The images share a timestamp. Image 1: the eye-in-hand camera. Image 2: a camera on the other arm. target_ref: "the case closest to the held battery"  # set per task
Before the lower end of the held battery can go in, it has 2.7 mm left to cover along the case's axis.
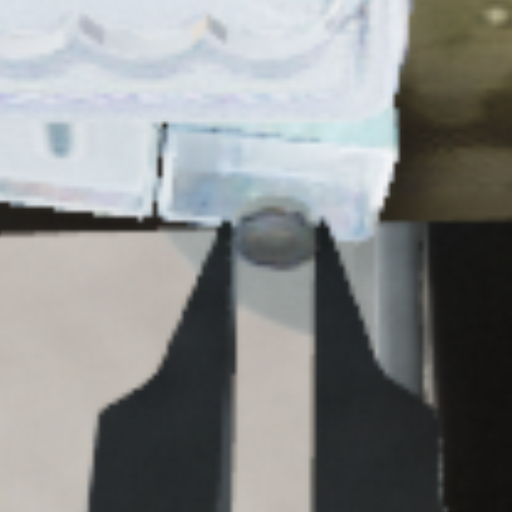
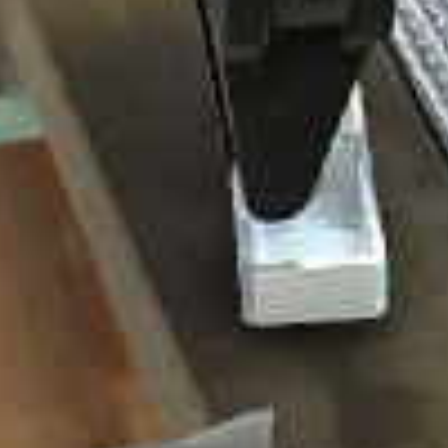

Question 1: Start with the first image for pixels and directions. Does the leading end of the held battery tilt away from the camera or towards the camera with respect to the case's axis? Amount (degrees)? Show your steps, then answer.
Leading end at x=275, y=223
10 mm back along its center line: x=273, y=285
If it were straight, that would be at x=272, y=288
The difference has a component of 2.9 px towards the camera
At about 5.06 px/mm, that's 2.9 / 5.06 = 0.6 mm
Its back end leans asin(0.6 / 10) = 3° that way, so its leading end points away from the camera
So: away, 3°

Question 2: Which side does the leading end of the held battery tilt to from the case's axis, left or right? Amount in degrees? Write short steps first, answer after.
Leading end at x=275, y=223
10 mm back along its center line: x=273, y=285
If it were straight, that would be at x=272, y=288
The difference has a component of 1.3 px right
At about 8.47 px/mm, that's 1.3 / 8.47 = 0.2 mm
Its back end leans asin(0.2 / 10) = 1° that way, so its leading end points left
So: left, 1°

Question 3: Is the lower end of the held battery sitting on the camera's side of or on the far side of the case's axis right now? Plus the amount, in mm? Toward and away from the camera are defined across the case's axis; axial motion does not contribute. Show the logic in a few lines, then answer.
The first image: leading end at x=275, y=223, case at x=274, y=185
The second image: leading end at x=276, y=189, case at x=307, y=202
Let g be the gap along the axis, d the offset away from the first image's camera, and s the offset to the right in the first image
s ≈ 0.3 mm
In the first image it looks 4.6 mm out along the axis: 0.75 g + 0.66 d = 4.6
In the second image it looks -3.8 mm across the axis (right is positive): -0.98 d + 0.18 s = -3.8
Solving: g = 2.7 mm, d = 3.9 mm
So: far side, 3.9 mm

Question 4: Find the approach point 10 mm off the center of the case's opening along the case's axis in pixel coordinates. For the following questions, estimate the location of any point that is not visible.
x=271, y=249

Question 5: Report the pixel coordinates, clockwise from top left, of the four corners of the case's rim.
x=177, y=129, x=386, y=155, x=361, y=236, x=167, y=213

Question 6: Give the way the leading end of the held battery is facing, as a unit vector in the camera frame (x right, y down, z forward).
[-0.02, -0.76, 0.65]

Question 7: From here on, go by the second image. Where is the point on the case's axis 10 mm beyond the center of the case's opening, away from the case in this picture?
x=306, y=137

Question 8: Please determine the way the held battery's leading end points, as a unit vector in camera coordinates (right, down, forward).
[-0.08, 0.88, 0.47]

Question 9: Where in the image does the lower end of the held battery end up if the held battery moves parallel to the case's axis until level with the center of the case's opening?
x=277, y=207

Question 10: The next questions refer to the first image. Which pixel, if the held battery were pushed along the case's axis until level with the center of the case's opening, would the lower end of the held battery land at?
x=275, y=206
